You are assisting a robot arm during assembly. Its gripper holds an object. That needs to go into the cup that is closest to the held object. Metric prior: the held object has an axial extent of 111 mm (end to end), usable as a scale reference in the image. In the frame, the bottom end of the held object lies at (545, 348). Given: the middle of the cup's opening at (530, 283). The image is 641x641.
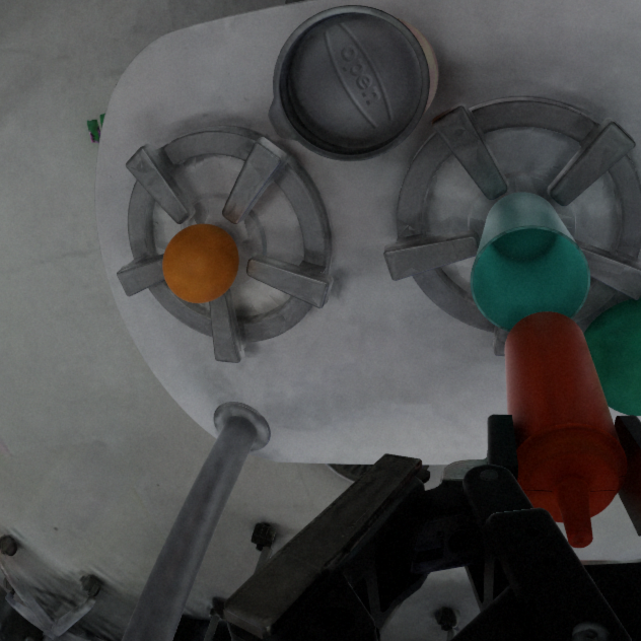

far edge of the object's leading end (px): (550, 383)
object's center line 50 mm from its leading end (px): (557, 411)
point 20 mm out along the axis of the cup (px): (534, 306)
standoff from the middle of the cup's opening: 2 mm
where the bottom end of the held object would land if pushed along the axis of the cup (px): (544, 345)
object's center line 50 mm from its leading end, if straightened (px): (557, 424)
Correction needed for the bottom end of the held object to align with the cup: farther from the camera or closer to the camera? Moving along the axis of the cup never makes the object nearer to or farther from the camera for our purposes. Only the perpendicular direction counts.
closer
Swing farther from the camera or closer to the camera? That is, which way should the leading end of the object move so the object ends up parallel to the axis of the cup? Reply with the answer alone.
closer
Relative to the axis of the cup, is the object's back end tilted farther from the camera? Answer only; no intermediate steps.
no
